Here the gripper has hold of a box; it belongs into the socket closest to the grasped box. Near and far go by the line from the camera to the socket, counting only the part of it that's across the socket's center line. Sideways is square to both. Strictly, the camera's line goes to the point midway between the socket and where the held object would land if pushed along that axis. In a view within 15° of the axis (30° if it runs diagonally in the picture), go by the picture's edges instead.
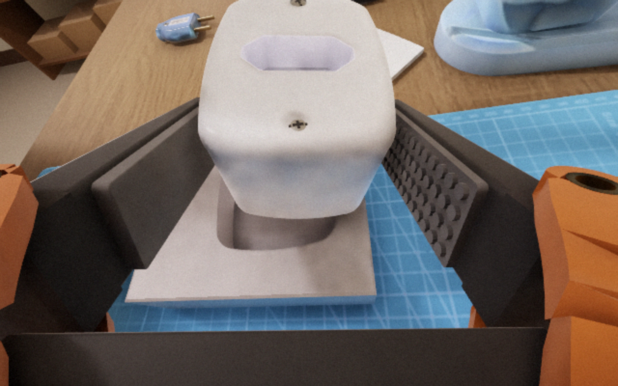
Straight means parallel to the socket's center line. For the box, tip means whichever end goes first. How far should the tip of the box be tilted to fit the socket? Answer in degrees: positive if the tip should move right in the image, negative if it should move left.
+12°
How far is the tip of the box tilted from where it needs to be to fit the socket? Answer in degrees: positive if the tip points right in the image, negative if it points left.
-12°
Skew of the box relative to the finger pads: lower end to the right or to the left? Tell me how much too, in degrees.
0°
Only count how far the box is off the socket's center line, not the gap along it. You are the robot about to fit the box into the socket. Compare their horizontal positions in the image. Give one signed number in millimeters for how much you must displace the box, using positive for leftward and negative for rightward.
+16.0 mm
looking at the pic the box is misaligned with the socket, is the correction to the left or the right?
to the left
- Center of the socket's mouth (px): [276, 172]
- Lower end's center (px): [299, 145]
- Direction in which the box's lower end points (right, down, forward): [-0.03, 0.49, 0.87]
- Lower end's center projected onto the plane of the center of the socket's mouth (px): [303, 158]
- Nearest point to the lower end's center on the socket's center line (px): [269, 160]
